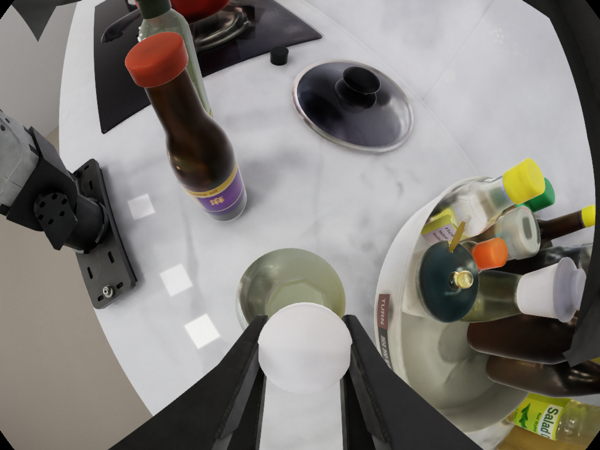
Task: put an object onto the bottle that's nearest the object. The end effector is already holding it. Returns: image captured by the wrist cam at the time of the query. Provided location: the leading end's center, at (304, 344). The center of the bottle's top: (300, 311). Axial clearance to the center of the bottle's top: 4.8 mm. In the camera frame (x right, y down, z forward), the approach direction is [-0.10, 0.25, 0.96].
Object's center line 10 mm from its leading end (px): (305, 351)
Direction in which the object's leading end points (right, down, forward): [0.01, 0.24, 0.97]
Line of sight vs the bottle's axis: 7.7°
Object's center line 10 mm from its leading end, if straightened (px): (308, 350)
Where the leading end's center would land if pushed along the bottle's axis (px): (303, 341)
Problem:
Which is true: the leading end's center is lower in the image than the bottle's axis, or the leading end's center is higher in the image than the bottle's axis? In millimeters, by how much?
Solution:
11.7 mm lower
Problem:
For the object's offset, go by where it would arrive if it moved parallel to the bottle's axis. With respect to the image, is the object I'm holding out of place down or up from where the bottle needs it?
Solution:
down
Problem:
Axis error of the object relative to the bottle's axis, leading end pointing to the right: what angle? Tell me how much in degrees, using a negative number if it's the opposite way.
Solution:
6.3
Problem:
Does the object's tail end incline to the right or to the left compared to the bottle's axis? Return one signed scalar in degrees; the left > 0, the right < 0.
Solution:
6.3
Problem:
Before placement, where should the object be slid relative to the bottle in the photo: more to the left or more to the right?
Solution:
It should be slid more to the left.
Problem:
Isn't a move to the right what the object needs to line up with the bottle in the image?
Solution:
No
